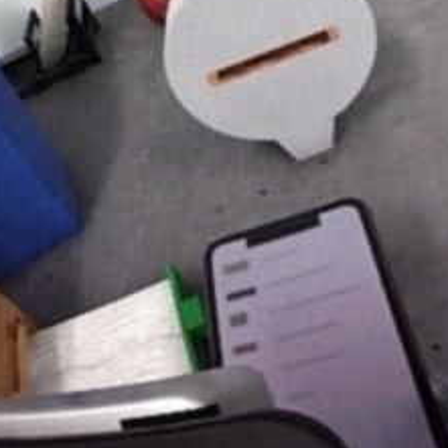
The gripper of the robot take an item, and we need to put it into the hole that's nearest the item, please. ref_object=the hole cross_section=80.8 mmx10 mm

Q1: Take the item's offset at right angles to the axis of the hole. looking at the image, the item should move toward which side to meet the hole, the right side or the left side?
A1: the right side
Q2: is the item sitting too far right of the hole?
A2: no
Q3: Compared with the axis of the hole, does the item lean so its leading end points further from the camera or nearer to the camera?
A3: nearer
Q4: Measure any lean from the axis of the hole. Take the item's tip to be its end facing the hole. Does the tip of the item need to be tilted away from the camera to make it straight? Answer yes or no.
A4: yes
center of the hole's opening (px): (272, 56)
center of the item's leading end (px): (282, 221)
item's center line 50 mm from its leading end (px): (302, 316)
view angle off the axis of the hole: 32°
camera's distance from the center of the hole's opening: 37.2 cm
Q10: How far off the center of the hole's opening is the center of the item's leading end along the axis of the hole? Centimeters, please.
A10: Can't tell exactly from this far: probably 11.70 to 15.50 cm. A closer look would settle it.
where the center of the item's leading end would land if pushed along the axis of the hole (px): (250, 60)
